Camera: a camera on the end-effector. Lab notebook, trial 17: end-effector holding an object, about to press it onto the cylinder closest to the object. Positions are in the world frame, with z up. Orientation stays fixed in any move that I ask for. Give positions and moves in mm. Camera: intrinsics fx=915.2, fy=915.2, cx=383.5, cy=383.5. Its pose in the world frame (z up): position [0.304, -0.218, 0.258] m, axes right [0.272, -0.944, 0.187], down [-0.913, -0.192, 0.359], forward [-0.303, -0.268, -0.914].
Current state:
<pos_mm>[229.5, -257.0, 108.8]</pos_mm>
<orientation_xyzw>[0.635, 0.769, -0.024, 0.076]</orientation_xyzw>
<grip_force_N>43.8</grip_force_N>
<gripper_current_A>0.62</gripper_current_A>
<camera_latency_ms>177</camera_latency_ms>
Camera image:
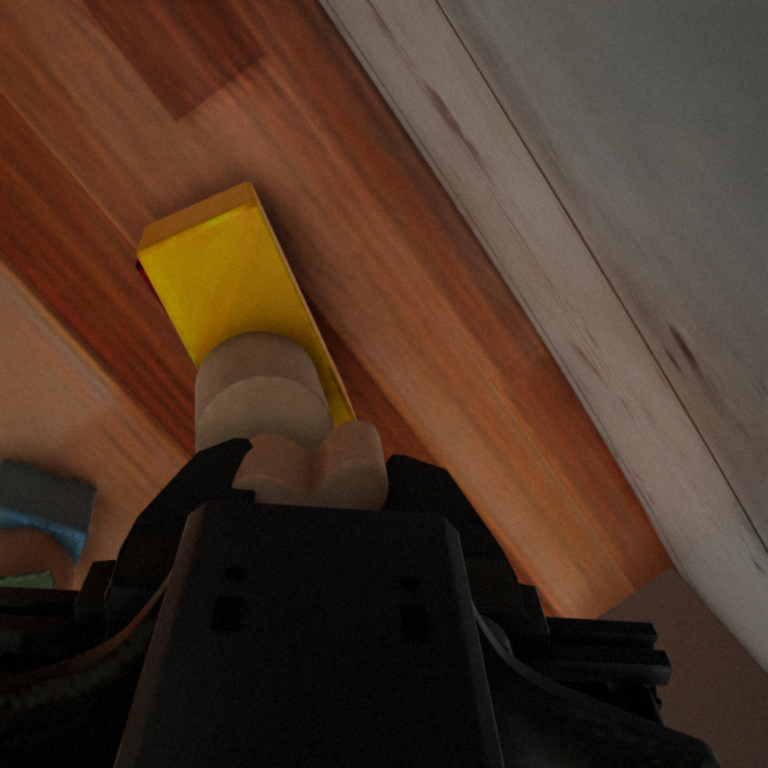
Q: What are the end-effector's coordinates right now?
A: [229.5, -257.0, 108.8]
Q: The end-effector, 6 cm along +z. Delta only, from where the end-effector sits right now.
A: [0.0, 0.0, 60.0]
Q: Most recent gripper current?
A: 0.62 A
